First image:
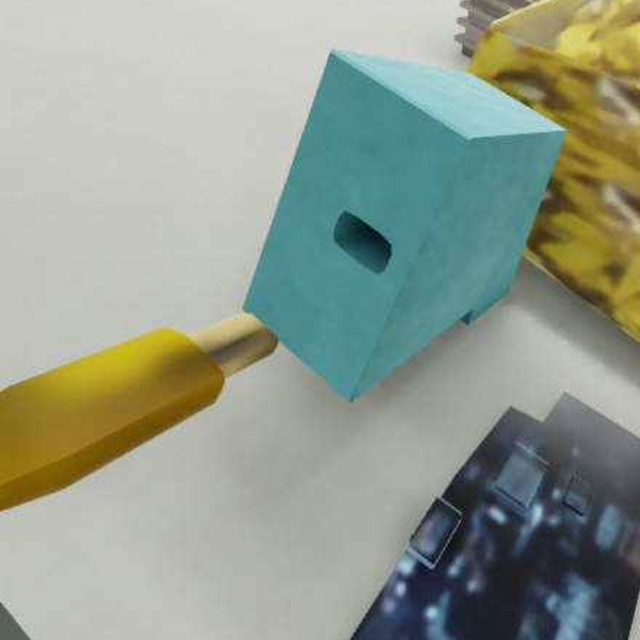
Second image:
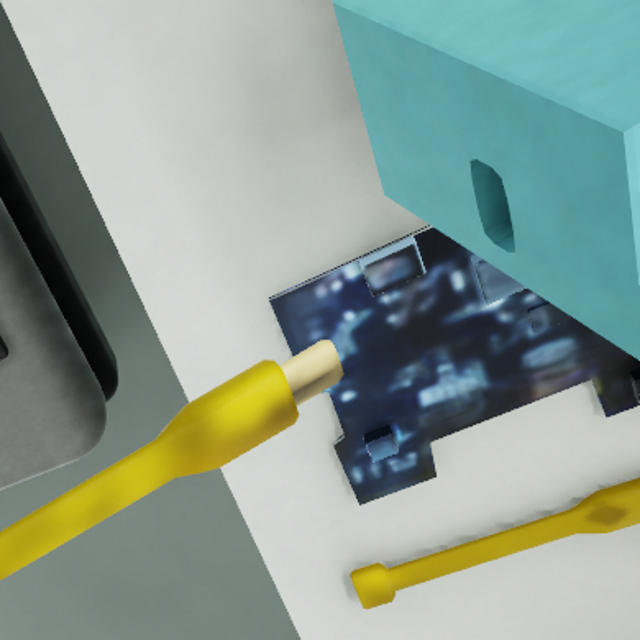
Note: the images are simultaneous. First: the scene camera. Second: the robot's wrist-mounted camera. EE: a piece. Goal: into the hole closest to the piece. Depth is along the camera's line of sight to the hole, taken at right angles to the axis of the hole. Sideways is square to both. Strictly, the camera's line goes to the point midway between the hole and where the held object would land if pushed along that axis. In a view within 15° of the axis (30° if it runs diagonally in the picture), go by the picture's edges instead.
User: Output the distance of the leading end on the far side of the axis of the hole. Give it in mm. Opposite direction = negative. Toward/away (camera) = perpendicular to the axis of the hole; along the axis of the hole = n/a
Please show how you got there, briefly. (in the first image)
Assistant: The first image: leading end at (262, 329), hole at (361, 242)
The second image: leading end at (336, 357), hole at (492, 206)
Let g be the gap along the axis, d the offset away from the first image's camera, and s the offset downward in the first image
s ≈ 6.0 mm
In the first image it looks 12.8 mm out along the axis: 0.71 g + 0.71 d - 0.04 s = 12.8
In the second image it looks 5.5 mm across the axis (down is positive): -0.97 d + 0.25 s = 5.5
Solving: g = 22.5 mm, d = -4.1 mm
=> -4.1

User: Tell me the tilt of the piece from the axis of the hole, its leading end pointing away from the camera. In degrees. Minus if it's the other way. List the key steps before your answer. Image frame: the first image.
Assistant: If it were straight, the piece would be seen about 57° from end-on
It's seen about 58° from end-on
Its back end leans 58 - 57 = 1° farther from the camera, so its leading end points closer to the camera
=> -1

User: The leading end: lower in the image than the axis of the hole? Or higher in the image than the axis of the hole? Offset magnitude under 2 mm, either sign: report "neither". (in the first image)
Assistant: Lower
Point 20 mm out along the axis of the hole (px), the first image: (242, 283)
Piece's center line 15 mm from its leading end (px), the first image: (93, 410)
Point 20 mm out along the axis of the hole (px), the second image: (341, 301)
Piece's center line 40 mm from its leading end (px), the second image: (53, 524)
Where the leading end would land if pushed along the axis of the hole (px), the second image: (500, 256)
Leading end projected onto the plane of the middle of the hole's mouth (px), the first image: (394, 269)

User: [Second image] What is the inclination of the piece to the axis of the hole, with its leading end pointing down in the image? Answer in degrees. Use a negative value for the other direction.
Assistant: 1

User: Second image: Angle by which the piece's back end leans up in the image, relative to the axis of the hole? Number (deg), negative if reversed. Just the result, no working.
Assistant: 1
